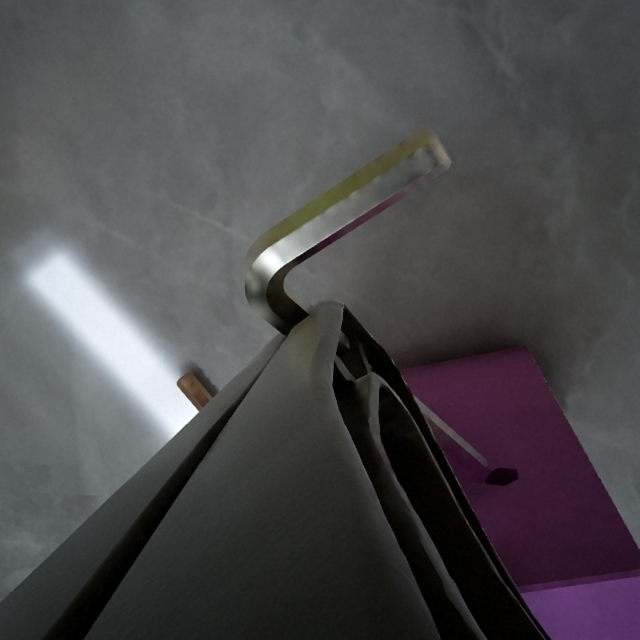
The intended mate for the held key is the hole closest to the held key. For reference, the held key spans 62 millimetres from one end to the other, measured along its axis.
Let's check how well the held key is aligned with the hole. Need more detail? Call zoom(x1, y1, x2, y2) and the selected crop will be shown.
zoom(380, 340, 610, 570)
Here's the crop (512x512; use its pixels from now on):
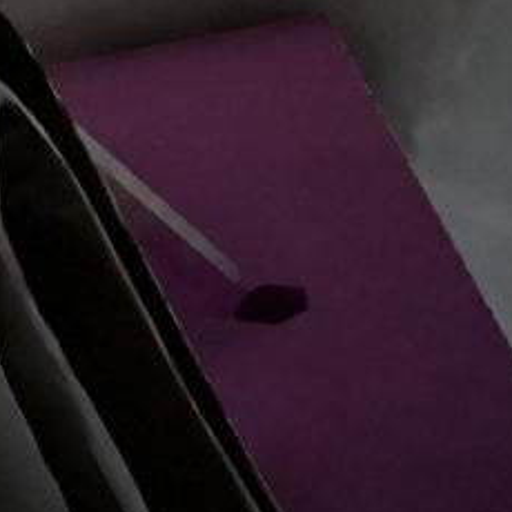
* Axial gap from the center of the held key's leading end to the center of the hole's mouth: 4 mm
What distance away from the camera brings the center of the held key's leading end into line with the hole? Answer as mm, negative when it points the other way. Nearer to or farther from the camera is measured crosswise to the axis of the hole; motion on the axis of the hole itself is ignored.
4
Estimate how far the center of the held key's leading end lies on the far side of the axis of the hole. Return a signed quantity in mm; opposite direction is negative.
-4
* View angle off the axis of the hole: 60°
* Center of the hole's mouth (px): (270, 304)
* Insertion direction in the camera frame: [0.23, 0.93, 0.27]
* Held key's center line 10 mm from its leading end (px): (162, 243)
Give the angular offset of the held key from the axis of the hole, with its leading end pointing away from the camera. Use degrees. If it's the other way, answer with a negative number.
37
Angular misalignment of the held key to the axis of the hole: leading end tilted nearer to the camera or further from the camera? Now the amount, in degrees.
Further, 37°
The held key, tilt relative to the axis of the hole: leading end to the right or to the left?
Right
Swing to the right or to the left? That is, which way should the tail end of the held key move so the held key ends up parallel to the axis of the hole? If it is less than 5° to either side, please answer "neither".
Right
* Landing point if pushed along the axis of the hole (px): (229, 341)
